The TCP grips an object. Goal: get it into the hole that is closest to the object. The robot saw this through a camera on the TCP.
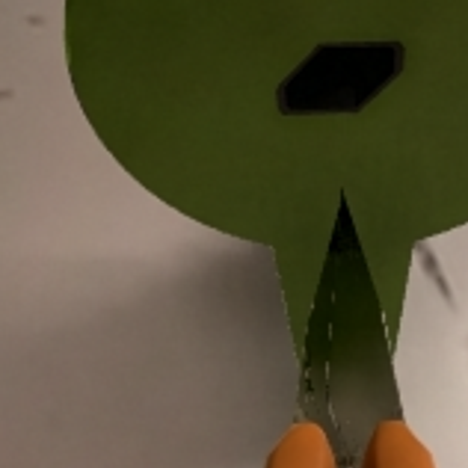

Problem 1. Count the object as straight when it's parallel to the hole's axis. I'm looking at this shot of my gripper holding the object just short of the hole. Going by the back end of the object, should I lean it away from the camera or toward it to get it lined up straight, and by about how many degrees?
Away from the camera, 7°
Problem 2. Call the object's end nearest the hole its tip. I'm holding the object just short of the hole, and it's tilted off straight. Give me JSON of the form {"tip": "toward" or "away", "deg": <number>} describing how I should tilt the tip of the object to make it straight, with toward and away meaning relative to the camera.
{"tip": "toward", "deg": 7}
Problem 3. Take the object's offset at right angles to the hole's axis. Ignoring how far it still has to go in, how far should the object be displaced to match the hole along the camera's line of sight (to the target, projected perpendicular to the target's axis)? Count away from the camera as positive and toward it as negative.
-8 mm
